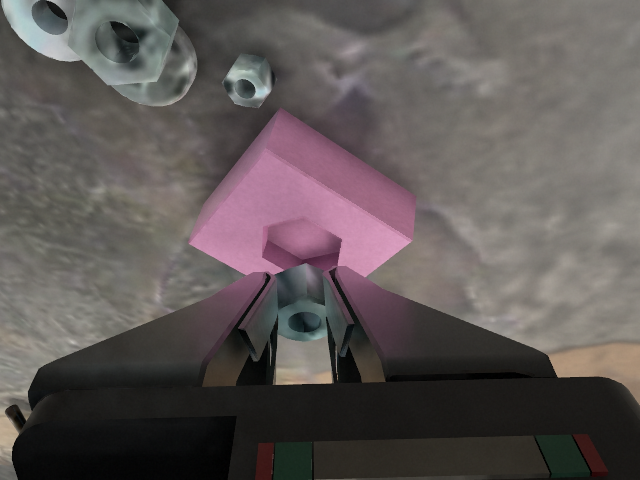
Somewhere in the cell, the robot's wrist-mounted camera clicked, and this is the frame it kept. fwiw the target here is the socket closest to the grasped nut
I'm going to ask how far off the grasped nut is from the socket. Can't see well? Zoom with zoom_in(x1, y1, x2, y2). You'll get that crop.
zoom_in(200, 160, 390, 350)
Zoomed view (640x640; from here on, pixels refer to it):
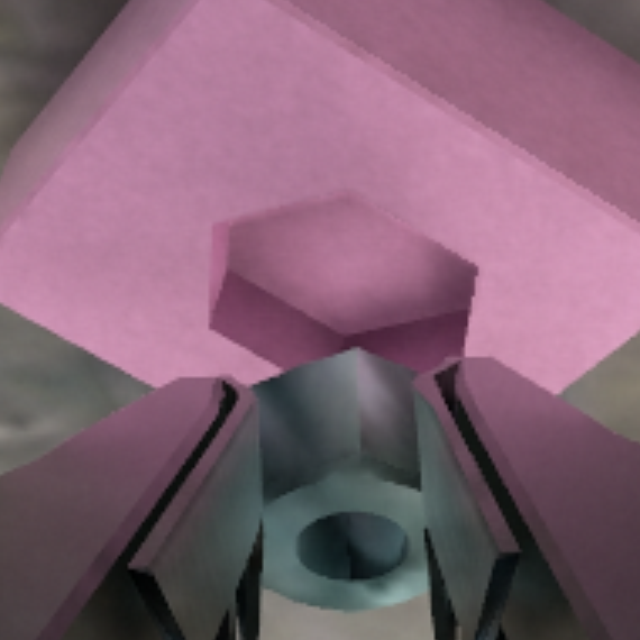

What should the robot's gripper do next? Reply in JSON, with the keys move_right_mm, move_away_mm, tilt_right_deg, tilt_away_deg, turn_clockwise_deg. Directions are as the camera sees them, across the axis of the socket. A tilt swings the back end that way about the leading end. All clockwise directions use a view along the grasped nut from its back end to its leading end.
{"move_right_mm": -2.9, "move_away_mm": 0.1, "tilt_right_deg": -11, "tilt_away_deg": 3, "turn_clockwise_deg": 0}

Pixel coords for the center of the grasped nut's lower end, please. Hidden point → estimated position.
(349, 424)

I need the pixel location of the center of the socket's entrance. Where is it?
(339, 298)

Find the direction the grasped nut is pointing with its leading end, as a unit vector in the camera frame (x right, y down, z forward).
[-0.04, -0.72, 0.70]

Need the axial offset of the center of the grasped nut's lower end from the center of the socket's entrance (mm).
11.8 mm

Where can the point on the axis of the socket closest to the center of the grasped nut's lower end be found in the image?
(309, 416)

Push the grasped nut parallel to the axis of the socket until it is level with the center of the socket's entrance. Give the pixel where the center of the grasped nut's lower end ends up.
(376, 306)
